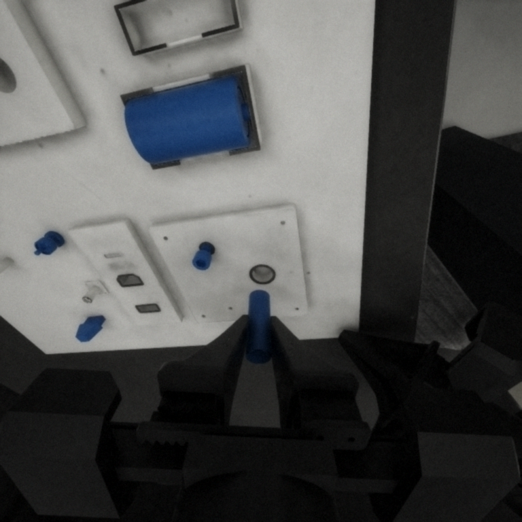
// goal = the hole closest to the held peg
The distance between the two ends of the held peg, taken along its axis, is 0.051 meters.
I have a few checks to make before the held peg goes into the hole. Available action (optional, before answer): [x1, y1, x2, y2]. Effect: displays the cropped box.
[190, 210, 340, 360]
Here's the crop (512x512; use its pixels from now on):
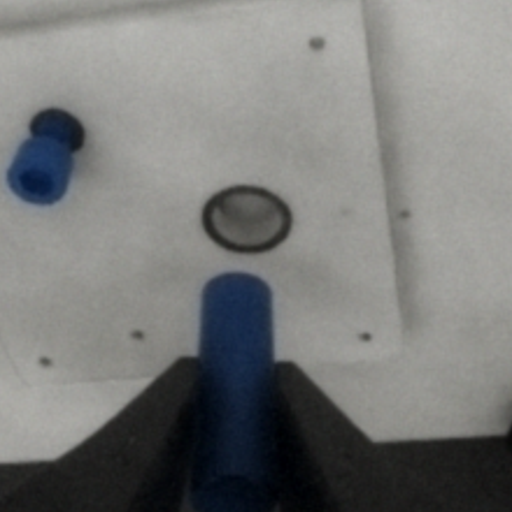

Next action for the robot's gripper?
Tilt the held peg's back end 3.1° left, pivoting on its leading end. Shift the held peg 0.5 mm right and 3.2 mm to the near side. Then slide it straight in.

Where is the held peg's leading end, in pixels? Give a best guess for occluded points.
(237, 295)

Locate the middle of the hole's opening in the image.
(246, 220)

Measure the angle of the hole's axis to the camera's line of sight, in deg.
41.2°

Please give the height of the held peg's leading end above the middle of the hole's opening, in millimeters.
22.1 mm

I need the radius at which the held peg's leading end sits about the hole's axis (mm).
3.3 mm
